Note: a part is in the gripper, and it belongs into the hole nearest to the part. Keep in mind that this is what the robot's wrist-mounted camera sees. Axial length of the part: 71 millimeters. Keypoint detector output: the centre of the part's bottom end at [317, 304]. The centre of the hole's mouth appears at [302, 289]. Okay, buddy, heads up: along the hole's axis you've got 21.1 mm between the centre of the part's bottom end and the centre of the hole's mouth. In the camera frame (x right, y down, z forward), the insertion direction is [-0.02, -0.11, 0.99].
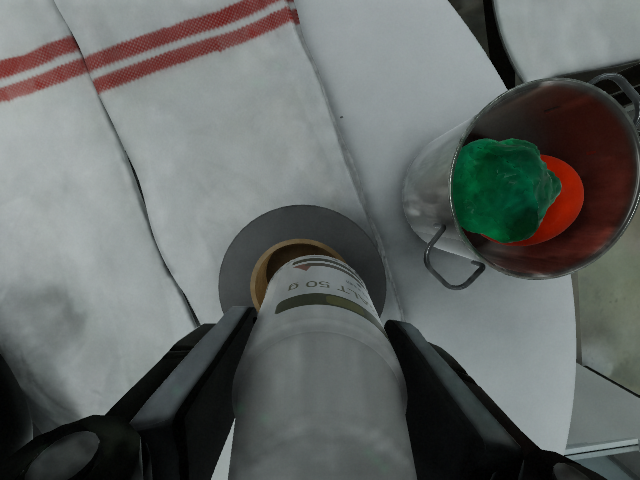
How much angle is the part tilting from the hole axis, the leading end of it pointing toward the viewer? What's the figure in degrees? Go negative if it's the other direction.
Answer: 3

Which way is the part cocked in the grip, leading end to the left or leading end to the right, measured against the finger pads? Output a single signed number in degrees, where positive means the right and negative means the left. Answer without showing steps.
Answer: 0

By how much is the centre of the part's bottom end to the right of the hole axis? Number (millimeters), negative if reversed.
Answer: 7.6

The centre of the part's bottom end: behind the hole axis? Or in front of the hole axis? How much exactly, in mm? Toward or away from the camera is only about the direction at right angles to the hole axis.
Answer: 1.0 mm in front

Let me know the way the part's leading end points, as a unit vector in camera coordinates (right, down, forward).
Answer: [-0.02, -0.16, 0.99]

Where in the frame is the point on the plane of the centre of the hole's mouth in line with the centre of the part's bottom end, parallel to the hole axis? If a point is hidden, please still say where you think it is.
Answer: [317, 288]

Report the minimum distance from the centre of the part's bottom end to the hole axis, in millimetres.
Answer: 7.6
